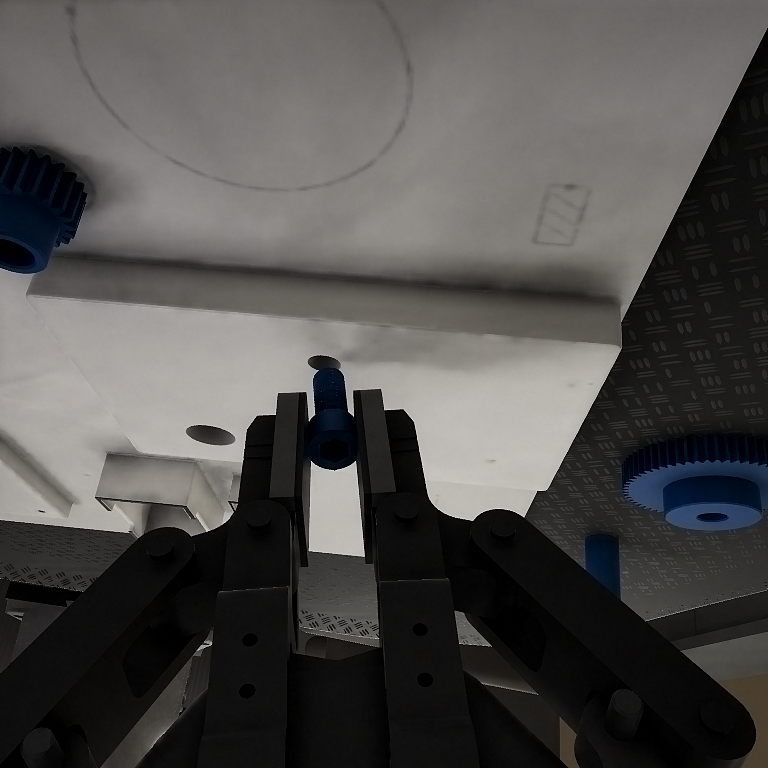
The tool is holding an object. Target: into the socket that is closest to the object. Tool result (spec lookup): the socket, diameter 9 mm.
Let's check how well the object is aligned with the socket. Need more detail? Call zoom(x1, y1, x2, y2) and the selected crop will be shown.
zoom(240, 320, 420, 500)
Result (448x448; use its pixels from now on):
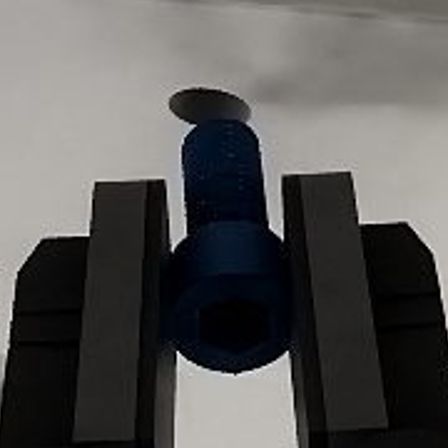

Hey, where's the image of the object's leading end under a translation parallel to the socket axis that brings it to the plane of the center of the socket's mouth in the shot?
(228, 91)

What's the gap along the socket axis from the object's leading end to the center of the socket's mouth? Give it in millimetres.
6.6 mm

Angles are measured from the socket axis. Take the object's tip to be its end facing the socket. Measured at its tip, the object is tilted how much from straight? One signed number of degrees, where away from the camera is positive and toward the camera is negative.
+28°

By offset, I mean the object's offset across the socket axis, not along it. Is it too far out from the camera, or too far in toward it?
Too far in toward the camera, 4.7 mm.

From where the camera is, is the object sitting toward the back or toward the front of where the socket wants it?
front

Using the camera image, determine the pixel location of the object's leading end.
(220, 146)

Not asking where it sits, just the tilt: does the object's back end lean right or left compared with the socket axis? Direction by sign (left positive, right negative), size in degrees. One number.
-8

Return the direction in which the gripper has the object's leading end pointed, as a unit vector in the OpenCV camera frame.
[-0.10, -0.60, 0.80]

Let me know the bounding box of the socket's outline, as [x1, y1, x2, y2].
[169, 89, 250, 129]

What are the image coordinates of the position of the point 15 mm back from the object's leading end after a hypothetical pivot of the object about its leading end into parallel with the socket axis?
(200, 275)

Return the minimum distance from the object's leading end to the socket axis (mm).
5.0

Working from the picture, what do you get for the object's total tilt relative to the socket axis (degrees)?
28
